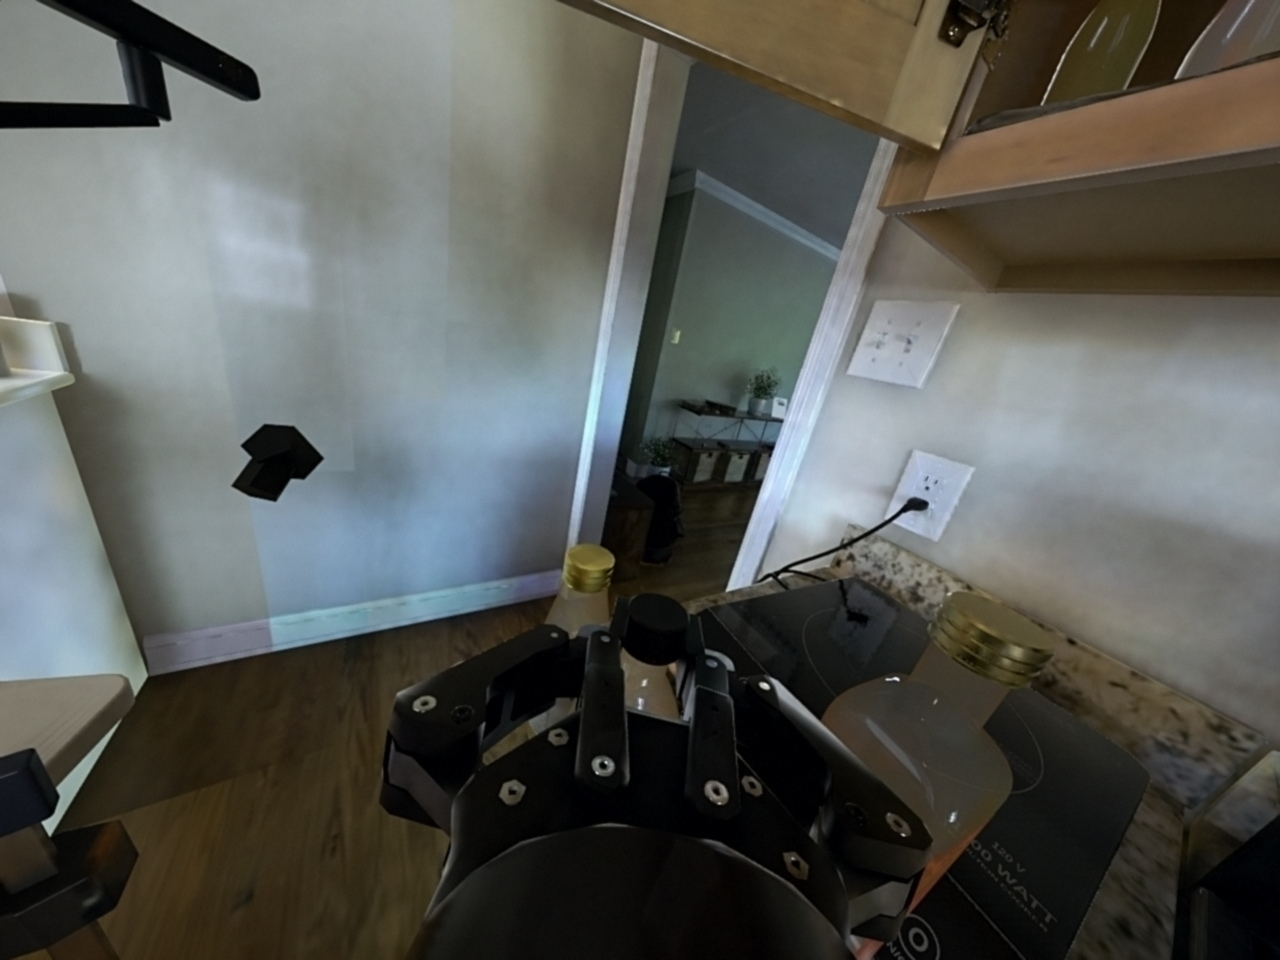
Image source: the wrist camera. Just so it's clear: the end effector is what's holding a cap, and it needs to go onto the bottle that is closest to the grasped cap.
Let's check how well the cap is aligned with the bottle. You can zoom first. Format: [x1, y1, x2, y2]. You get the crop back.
[600, 580, 730, 710]
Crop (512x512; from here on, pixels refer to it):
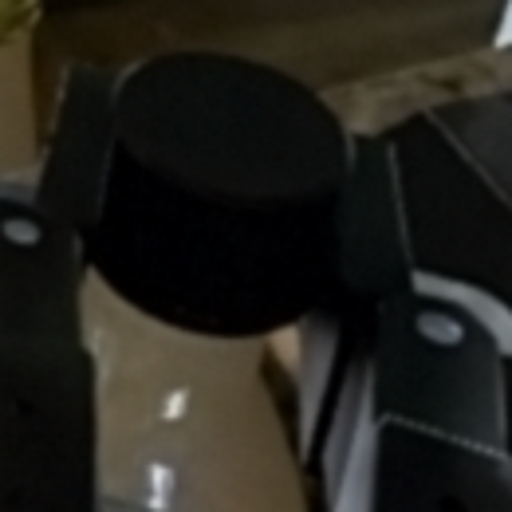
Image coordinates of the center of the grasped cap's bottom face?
(201, 247)
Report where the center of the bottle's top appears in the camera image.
(185, 252)
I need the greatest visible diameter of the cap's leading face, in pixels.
249 px
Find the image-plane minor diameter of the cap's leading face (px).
159 px
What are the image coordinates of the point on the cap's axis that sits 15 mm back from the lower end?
(227, 141)
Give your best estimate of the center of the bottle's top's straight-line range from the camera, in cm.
20.1 cm
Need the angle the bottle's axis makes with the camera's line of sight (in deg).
47°
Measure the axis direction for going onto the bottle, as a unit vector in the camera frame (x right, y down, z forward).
[-0.20, 0.92, 0.35]
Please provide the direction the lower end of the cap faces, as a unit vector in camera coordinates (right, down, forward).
[-0.20, 0.95, 0.25]
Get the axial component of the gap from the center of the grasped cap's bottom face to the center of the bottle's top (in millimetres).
4.6 mm
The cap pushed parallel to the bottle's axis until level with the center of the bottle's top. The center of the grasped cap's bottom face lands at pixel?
(193, 276)
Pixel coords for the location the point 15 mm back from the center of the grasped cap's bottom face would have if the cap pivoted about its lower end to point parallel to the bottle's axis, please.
(227, 149)
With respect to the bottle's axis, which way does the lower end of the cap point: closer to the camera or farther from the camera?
Closer
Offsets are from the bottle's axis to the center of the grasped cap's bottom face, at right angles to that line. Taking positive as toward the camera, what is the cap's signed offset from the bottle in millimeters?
+3.5 mm
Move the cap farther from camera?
Yes
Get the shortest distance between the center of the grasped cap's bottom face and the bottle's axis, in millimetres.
3.9 mm
